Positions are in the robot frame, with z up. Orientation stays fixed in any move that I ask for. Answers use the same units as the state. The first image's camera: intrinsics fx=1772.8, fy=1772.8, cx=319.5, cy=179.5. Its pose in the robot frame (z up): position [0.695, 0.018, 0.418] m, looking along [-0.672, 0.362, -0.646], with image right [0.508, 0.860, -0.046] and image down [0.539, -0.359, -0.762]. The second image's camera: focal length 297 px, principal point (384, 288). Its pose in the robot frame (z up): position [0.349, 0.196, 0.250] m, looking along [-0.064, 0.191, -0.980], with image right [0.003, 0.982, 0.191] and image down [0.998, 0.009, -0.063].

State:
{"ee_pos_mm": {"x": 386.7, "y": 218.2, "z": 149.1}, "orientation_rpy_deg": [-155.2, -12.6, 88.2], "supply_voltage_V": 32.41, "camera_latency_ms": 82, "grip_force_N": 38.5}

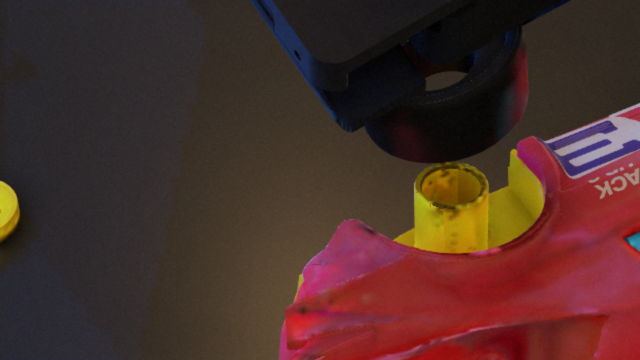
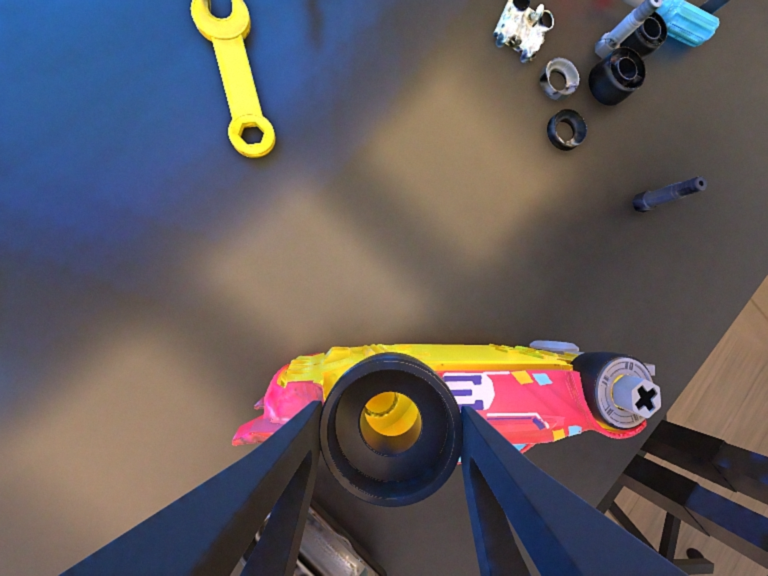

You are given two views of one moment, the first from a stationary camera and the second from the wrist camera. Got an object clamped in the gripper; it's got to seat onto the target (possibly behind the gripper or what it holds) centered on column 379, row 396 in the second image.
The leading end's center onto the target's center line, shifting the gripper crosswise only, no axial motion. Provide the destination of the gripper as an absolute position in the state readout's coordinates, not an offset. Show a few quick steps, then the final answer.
Now at {"x": 386.7, "y": 218.2, "z": 149.1}
Move by {"x": 3.3, "y": -0.2, "z": 0.0}
x: 386.7 + 3.3 = 390.0
y: 218.2 - 0.2 = 218.0
z: 149.1 + 0.0 = 149.1
Final answer: {"x": 390.0, "y": 218.0, "z": 149.1}
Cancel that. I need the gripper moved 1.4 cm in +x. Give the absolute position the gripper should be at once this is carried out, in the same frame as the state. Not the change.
{"x": 400.7, "y": 218.2, "z": 149.1}
